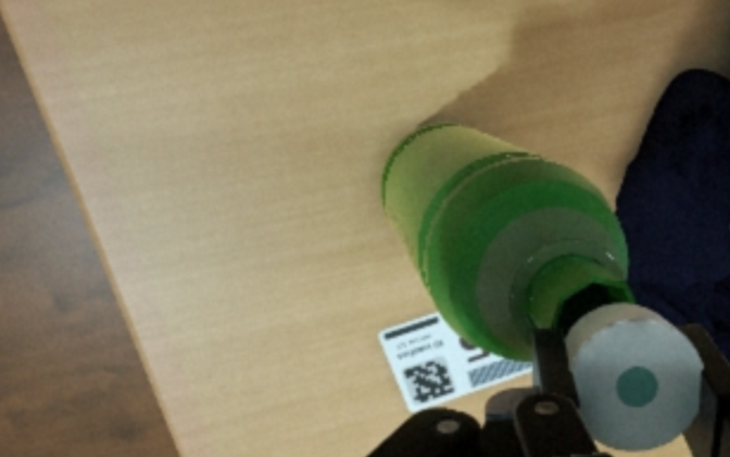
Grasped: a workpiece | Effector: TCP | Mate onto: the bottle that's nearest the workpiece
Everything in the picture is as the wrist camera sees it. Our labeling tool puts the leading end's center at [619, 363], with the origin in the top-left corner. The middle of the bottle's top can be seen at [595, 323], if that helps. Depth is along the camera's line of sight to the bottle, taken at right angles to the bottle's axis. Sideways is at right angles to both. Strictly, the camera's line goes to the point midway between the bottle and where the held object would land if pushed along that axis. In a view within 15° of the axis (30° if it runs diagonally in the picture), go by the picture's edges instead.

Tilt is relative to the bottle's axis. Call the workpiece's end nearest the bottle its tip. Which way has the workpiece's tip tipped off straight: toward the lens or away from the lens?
Away from the lens, by 17°.
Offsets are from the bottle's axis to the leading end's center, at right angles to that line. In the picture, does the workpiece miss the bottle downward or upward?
It misses downward in the picture.
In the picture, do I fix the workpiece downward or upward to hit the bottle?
Fix it upward in the picture.
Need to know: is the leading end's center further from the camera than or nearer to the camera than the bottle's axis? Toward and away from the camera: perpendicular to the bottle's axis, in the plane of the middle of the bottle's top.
Further
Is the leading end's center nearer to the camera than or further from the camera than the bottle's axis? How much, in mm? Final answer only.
Further, 8.4 mm
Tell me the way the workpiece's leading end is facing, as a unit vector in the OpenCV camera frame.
[-0.02, -0.18, 0.98]
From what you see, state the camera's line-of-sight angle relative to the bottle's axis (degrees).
31°
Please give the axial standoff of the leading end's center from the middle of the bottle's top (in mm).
7.1 mm
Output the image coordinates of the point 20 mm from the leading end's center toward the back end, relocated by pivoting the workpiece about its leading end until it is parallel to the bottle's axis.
[658, 399]
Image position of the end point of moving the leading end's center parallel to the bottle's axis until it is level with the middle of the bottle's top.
[607, 352]
